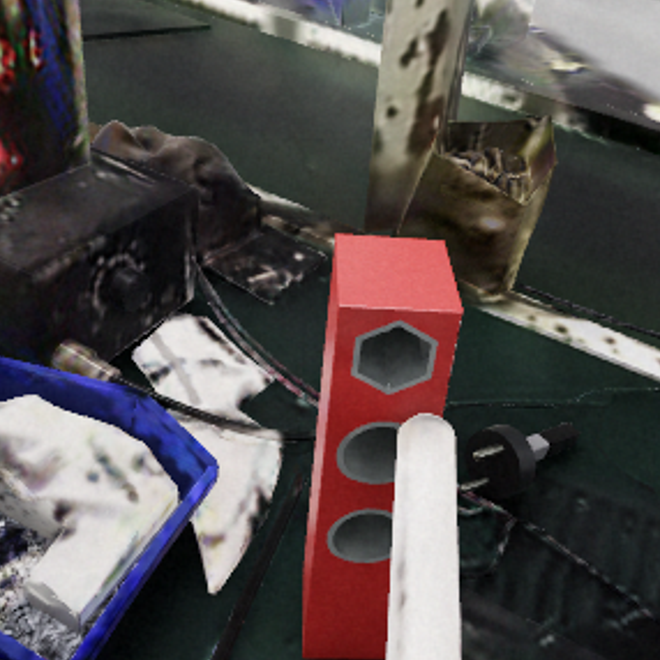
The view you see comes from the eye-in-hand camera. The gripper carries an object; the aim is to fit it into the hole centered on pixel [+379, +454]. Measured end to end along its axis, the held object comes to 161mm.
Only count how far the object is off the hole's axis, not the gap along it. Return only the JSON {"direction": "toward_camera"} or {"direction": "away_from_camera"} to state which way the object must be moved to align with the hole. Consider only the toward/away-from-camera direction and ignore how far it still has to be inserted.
{"direction": "away_from_camera"}
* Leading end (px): [426, 429]
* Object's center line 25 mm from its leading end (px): [425, 496]
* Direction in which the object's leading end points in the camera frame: [0.05, -0.52, 0.85]
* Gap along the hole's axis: 0.6 mm
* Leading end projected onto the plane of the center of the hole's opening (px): [425, 427]
